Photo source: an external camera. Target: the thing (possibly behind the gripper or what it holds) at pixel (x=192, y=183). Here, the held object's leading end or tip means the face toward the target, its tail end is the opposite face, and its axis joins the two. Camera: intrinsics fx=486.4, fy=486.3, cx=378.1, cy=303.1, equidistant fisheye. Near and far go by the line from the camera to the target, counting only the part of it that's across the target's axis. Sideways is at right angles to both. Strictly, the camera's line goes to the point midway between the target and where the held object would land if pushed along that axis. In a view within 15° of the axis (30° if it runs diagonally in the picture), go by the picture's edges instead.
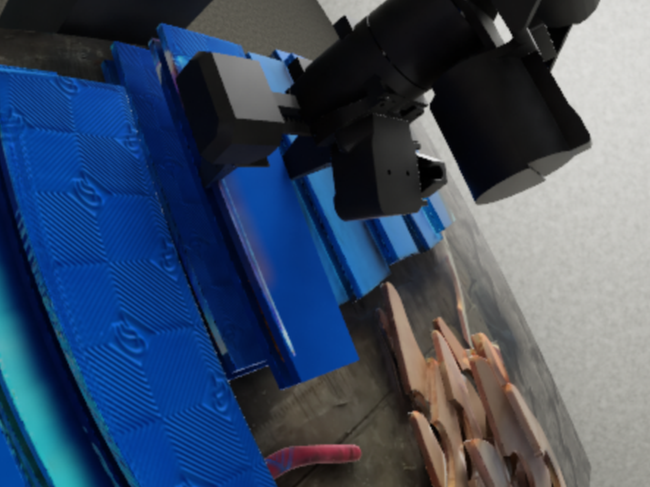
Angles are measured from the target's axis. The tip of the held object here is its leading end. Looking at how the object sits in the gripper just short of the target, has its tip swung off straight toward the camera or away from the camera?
Its tip has swung 7° away from the camera.
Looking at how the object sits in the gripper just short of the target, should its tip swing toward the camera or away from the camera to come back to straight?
Its tip should swing 7° toward the camera.
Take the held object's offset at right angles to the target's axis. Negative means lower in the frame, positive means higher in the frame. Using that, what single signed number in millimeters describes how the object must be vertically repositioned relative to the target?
+28 mm
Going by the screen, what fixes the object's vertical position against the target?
Bring it higher
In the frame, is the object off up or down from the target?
down
